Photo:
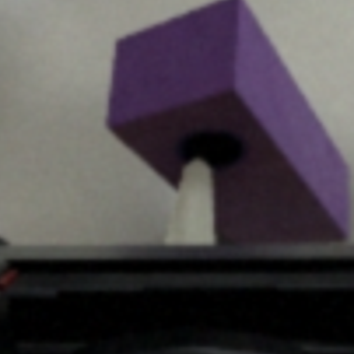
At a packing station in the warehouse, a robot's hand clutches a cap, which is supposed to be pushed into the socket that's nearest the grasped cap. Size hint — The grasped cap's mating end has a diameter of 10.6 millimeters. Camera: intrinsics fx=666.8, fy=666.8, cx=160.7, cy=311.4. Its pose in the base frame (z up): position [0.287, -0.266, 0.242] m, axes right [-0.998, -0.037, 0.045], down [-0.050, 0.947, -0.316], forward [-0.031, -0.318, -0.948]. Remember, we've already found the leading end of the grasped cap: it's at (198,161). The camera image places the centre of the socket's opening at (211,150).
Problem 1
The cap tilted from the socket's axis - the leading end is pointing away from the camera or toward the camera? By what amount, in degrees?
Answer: Toward, 8 deg
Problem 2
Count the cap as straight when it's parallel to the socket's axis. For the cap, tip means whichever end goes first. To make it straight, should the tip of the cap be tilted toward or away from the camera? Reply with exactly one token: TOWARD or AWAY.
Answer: AWAY
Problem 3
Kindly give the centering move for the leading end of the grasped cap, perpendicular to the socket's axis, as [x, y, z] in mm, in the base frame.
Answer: [-3.1, 0.1, 0.0]
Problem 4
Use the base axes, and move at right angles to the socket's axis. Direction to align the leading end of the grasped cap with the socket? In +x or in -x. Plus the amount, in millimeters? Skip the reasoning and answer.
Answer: -x, 3.1 mm
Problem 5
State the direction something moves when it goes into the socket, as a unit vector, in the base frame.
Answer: [-0.04, -1.00, 0.00]
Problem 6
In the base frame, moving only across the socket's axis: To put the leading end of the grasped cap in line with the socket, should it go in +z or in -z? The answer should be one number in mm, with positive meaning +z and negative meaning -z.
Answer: 0.0
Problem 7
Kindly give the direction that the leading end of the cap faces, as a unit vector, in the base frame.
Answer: [-0.06, -0.99, 0.14]
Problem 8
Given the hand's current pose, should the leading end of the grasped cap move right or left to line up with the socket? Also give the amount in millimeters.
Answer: Right, 3.1 mm
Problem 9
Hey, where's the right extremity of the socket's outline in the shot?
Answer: (243,151)
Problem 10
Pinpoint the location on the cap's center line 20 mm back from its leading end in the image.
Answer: (190,240)
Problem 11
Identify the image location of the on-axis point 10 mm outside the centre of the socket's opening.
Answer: (209,186)
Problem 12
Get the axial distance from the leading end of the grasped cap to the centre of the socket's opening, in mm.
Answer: 3.6 mm
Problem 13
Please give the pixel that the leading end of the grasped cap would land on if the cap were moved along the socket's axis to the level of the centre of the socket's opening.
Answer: (199,149)
